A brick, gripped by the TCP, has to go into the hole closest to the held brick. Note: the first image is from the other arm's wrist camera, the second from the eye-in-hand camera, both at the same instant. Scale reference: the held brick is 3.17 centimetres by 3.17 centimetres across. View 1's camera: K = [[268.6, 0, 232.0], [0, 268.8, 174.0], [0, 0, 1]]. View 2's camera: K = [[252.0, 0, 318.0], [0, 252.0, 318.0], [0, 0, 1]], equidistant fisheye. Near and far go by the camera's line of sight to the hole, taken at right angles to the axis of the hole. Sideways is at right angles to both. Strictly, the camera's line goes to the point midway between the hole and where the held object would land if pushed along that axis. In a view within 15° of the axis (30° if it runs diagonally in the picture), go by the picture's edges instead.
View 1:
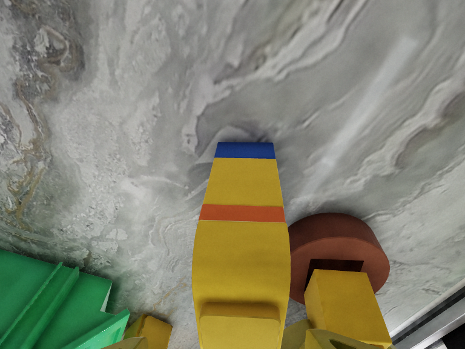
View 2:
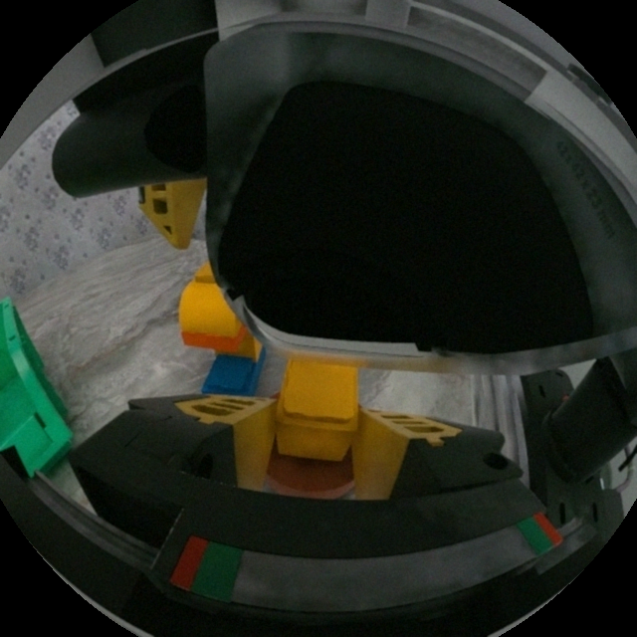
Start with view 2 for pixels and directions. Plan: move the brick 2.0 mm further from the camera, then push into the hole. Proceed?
Not yet. Swing the brick's back end 7° further from the camera, pivoting on its leading end. Roll it 3° anticlockwise, as seen from its back end. Then make that move, and guide it straight in.

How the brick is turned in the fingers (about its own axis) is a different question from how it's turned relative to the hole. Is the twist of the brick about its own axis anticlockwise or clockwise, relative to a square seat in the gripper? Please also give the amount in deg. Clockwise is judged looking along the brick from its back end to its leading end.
1° clockwise
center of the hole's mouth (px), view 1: [332, 276]
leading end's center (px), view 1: [333, 284]
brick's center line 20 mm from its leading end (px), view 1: [341, 316]
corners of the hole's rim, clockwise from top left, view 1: [310, 258], [364, 260], [352, 293], [303, 291]
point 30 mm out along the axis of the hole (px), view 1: [346, 322]
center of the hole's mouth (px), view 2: [313, 431]
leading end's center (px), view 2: [313, 430]
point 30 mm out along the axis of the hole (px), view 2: [317, 398]
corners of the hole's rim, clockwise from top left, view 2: [286, 405], [341, 409], [343, 459], [280, 454]
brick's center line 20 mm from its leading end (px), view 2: [316, 413]
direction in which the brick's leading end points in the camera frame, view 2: [-0.08, 0.76, 0.65]
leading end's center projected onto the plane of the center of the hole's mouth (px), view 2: [312, 434]
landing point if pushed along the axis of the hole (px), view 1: [331, 278]

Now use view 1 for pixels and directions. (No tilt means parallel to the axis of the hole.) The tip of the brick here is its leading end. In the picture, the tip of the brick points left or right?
right

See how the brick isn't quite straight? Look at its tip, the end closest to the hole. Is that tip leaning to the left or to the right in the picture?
Right

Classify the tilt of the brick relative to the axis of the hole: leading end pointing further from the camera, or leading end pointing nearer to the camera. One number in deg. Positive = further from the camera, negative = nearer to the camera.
-7

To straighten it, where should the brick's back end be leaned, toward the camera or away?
It should be leaned toward the camera.
